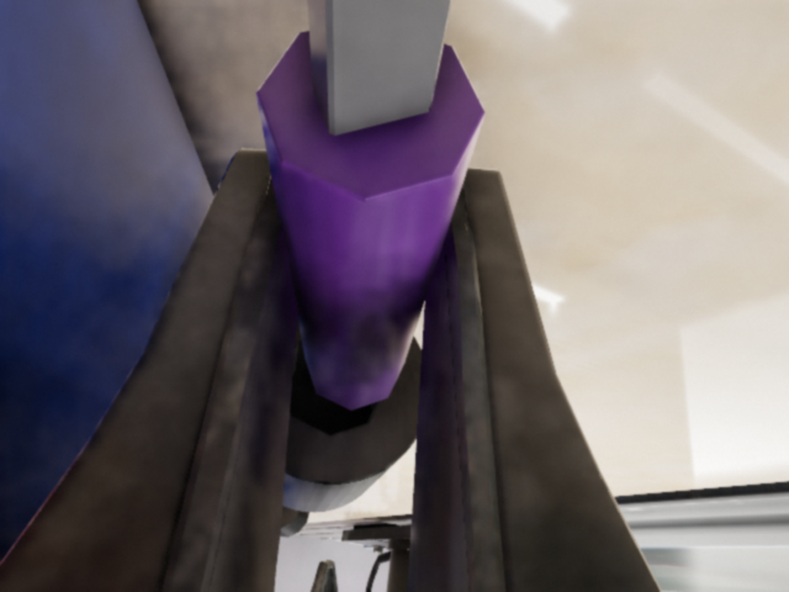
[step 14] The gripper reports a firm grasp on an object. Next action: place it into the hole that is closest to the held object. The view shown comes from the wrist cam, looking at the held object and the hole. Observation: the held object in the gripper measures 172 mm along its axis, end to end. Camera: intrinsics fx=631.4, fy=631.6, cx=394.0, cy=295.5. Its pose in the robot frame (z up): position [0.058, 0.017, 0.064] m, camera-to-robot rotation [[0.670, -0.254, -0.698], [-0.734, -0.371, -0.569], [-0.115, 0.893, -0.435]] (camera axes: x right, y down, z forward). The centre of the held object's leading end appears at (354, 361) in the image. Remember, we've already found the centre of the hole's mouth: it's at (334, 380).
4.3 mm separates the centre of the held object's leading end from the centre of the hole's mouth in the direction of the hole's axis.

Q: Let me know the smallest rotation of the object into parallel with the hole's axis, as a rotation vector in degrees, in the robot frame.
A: [-2, 2, -6]
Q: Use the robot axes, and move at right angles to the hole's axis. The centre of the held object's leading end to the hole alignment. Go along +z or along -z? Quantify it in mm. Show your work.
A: Move right ≈ -2.0 mm, along [0.52, -0.84, 0.18]
Move to the far side ≈ -2.6 mm, along [0.10, -0.16, -0.98]
z: -2.0 × 0.18 + -2.6 × -0.98 = 2.2 mm
Final answer: +z, 2.2 mm
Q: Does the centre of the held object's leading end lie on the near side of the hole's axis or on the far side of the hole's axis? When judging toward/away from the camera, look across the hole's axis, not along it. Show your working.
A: Leading end at (354, 361), hole at (334, 380)
Gap along the axis ≈ 4.3 mm
Pushed straight in, it lands at (351, 370)
Its miss has a component of 15.5 px to the far side
Scale that way ≈ 6.07 px/mm
Offset = 15.5 / 6.07 = 2.6 mm
Final answer: Far side
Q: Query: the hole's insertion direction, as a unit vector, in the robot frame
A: [-0.85, -0.53, 0.00]
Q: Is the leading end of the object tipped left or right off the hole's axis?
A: Right
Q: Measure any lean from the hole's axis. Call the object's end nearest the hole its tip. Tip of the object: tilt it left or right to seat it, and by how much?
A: Left by 5°
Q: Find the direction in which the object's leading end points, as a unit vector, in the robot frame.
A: [-0.79, -0.61, -0.05]
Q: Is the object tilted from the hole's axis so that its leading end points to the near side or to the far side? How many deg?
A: Far side, 4 degrees
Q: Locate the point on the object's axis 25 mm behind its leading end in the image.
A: (358, 300)
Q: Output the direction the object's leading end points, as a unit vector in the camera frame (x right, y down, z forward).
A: [-0.08, 0.38, 0.92]
